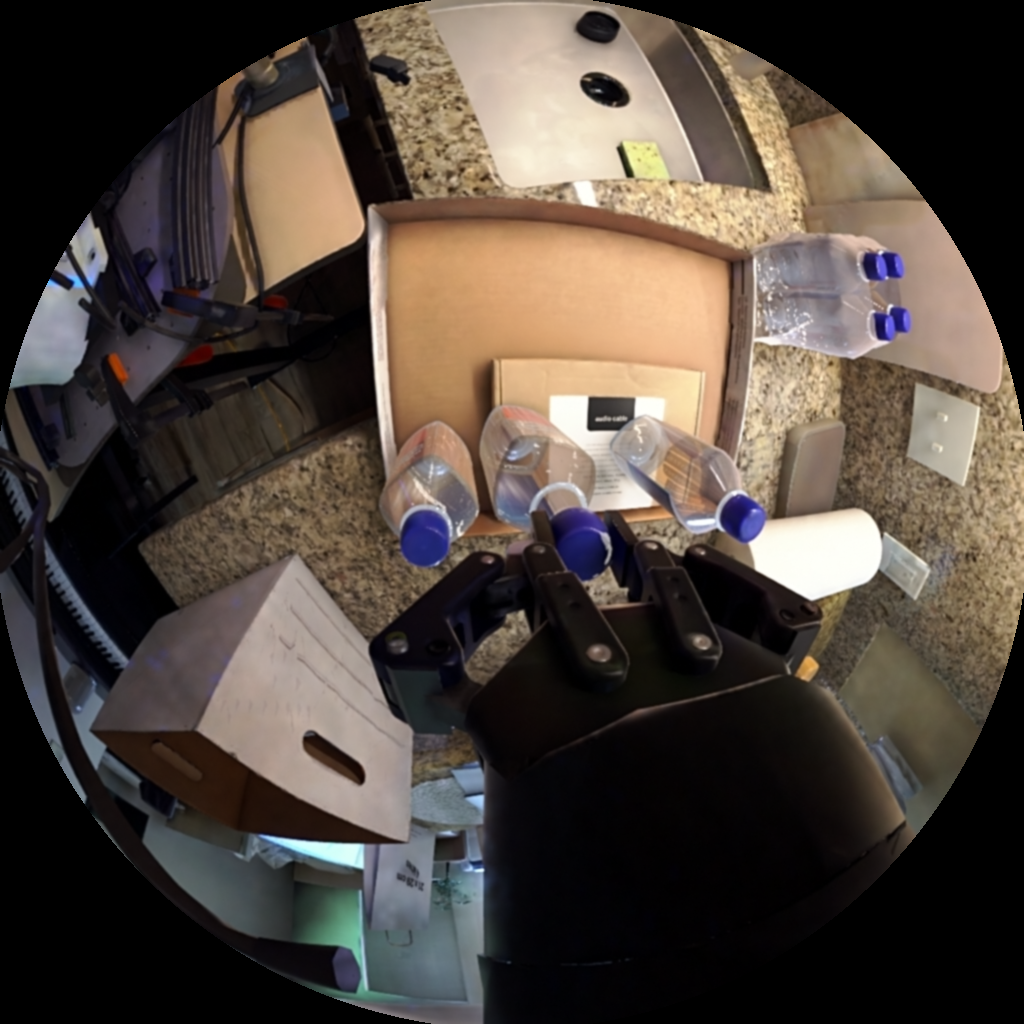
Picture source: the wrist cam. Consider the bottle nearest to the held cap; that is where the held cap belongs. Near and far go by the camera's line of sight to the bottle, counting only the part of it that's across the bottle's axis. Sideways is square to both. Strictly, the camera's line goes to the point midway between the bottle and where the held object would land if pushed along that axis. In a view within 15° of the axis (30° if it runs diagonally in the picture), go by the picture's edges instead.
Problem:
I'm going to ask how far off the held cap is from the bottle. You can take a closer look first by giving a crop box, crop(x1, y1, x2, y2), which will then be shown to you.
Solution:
crop(520, 470, 620, 570)
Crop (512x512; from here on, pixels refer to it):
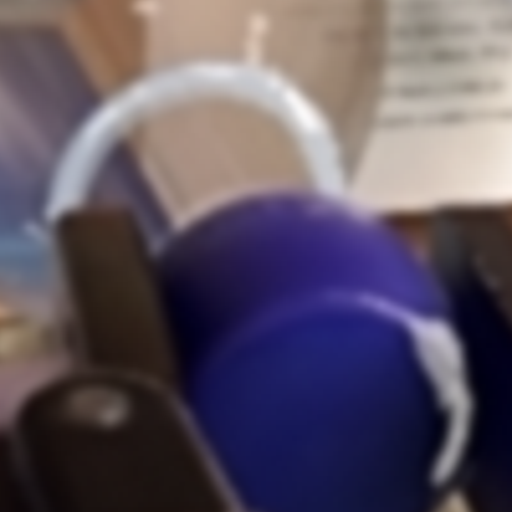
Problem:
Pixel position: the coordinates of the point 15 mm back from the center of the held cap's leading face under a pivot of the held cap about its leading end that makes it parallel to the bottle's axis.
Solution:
(327, 417)
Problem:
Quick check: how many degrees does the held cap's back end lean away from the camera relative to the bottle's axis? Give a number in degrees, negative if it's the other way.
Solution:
-8
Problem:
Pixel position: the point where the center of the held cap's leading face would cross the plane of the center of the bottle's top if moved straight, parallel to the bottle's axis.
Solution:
(236, 266)
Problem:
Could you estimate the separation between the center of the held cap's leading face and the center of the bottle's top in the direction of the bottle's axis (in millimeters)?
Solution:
13
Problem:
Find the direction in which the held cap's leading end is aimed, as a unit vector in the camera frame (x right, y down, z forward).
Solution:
[-0.04, -0.38, 0.93]
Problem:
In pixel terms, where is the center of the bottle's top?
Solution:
(247, 287)
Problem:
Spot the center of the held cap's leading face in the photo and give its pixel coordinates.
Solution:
(275, 331)
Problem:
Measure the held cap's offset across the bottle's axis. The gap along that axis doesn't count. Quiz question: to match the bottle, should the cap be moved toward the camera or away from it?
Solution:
Away from it
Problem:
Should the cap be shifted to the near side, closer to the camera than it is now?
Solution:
No
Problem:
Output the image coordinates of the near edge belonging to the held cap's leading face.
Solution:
(201, 207)
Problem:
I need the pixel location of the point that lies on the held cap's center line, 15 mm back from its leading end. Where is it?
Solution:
(308, 406)
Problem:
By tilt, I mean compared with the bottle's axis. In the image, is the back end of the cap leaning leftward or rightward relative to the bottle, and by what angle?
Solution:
Leftward, 3°
